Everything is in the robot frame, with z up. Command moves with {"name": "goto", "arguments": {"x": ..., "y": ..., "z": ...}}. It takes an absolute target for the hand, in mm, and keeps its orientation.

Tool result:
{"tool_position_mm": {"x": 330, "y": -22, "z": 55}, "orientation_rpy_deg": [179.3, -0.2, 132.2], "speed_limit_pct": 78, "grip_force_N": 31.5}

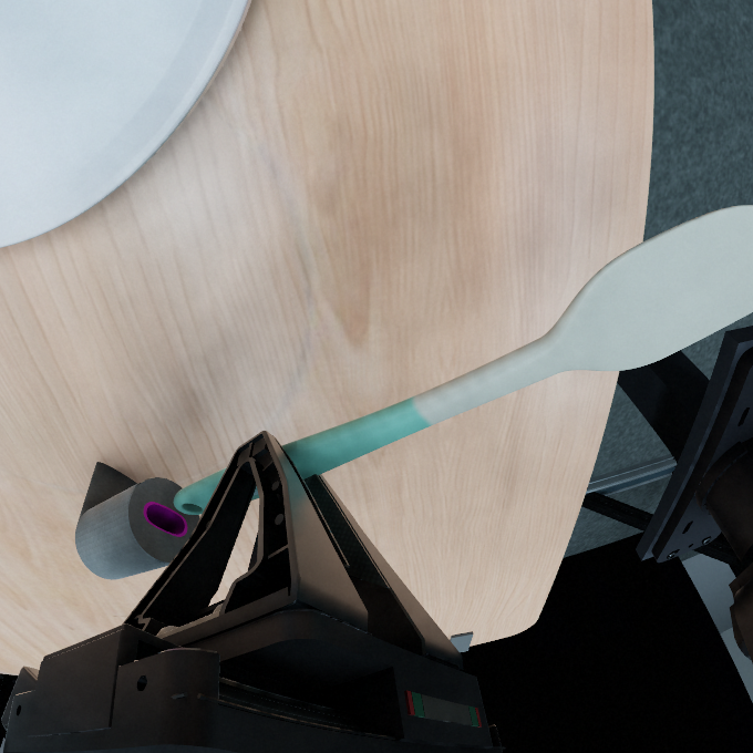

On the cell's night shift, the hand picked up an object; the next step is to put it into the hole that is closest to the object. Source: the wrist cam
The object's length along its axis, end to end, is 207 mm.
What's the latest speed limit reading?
78%

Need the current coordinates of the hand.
{"x": 330, "y": -22, "z": 55}
